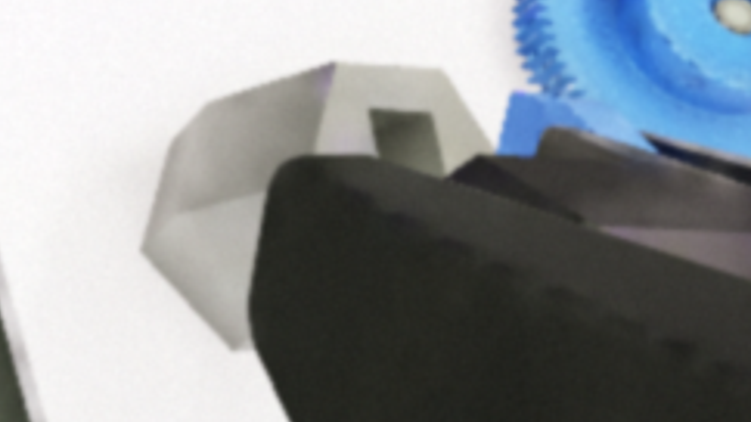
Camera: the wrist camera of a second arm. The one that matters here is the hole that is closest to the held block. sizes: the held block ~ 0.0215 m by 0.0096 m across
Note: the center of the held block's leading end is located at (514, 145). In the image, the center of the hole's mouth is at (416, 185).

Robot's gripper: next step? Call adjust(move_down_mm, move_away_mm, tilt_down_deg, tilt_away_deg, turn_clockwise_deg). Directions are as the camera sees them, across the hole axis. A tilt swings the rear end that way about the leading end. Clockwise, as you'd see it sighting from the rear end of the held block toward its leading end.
adjust(2.4, -1.3, -28, 16, -1)
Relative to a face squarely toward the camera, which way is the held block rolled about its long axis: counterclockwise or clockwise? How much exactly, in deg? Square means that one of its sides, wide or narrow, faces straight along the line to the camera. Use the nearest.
counterclockwise, 15°
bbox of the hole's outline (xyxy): [366, 107, 466, 263]
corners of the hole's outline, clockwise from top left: (366, 107), (432, 111), (466, 263), (400, 262)
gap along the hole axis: 1.91 cm
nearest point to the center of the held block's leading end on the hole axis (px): (514, 161)
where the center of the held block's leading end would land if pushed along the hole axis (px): (416, 170)
